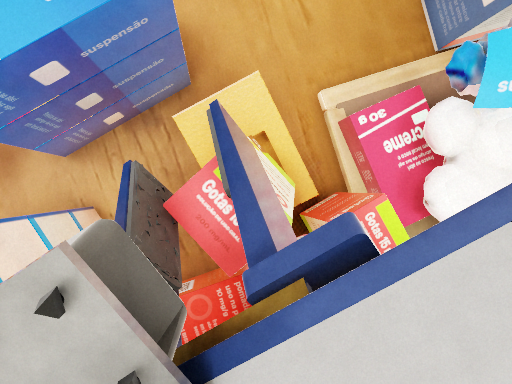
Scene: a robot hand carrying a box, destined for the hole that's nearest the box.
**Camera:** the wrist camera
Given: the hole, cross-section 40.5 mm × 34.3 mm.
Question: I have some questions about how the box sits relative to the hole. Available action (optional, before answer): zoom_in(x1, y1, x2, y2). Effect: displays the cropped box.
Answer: zoom_in(150, 100, 350, 300)
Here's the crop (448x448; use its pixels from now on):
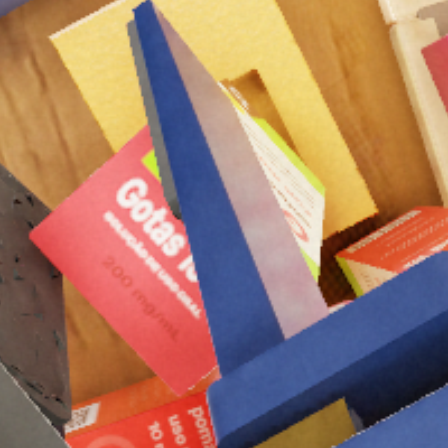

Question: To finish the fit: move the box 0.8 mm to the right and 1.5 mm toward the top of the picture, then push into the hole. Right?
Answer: No. Swing the box's back end 6 deg to the right and 5 deg toward the bottom of the picture, pivoting on its leading end. Turn it 16 deg clockwise, as seen from its back end. Then make that move, and guide it straight in.

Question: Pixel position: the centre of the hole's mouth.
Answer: (233, 162)

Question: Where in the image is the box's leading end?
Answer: (230, 174)

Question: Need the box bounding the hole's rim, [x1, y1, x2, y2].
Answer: [142, 67, 322, 252]

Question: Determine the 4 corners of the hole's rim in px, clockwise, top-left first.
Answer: (142, 125), (256, 67), (322, 199), (211, 252)

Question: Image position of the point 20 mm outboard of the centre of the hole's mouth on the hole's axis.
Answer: (232, 182)

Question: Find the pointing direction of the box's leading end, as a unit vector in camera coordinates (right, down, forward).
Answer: [0.11, -0.20, 0.97]

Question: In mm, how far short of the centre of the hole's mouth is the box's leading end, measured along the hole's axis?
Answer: Can't tell exactly when looking along the axis: probably 3 to 28 mm. A side view would help.

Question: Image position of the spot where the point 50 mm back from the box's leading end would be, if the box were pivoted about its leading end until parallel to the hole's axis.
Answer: (227, 233)

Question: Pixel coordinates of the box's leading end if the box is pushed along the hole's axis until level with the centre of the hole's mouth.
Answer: (230, 168)
